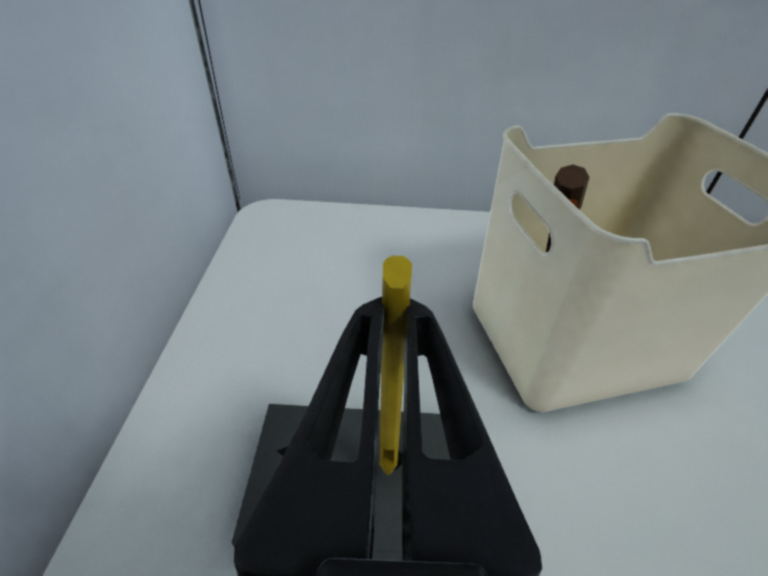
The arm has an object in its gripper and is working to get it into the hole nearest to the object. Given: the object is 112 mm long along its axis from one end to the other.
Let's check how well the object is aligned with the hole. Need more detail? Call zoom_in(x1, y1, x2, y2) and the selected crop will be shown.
zoom_in(340, 440, 460, 560)
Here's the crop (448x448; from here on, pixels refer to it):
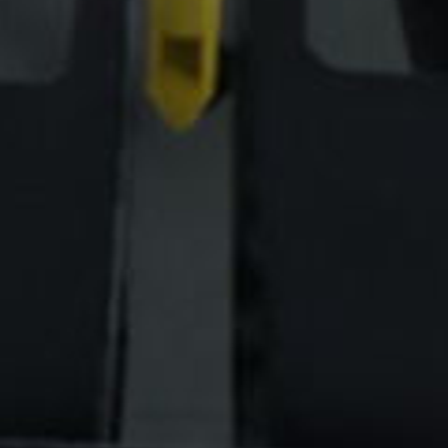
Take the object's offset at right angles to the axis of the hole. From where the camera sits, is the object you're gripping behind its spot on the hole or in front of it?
In front
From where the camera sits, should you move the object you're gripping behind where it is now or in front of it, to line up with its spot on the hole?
Behind
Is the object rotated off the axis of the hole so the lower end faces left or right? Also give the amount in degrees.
right, 1°
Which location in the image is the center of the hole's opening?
(190, 67)
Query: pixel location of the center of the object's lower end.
(179, 119)
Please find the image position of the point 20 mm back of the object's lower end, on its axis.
(183, 32)
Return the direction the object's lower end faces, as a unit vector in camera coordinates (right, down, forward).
[-0.01, 0.73, 0.69]
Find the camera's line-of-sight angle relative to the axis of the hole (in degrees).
26°
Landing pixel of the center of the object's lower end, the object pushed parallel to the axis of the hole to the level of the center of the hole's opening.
(176, 151)
